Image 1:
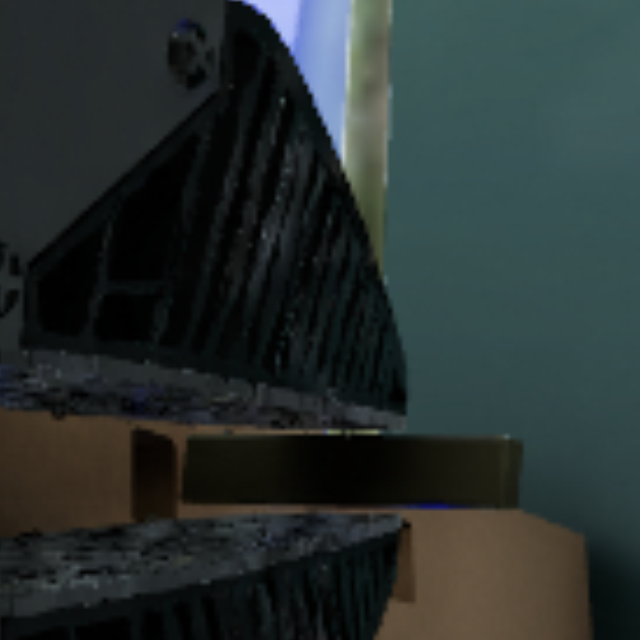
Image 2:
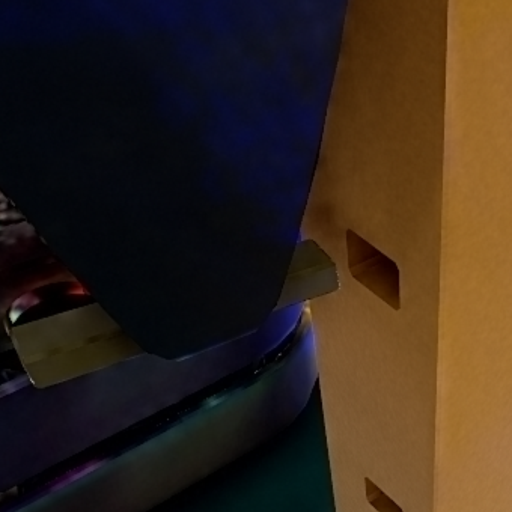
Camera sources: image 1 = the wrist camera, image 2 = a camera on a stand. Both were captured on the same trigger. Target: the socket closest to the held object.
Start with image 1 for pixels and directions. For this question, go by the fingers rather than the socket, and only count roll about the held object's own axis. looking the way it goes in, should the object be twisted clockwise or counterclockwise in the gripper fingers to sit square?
counterclockwise

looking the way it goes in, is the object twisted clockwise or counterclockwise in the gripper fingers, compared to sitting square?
clockwise

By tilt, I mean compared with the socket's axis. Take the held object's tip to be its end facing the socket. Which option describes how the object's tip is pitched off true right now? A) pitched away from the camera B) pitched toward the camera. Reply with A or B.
A

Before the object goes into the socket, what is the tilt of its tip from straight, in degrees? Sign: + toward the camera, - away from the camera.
-2°

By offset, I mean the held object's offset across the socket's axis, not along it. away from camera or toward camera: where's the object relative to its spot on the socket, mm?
toward camera, 3.1 mm

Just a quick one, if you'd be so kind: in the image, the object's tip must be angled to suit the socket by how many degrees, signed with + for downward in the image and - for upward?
+11°

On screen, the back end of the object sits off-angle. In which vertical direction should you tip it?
Up

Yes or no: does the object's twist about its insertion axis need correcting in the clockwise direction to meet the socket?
Yes
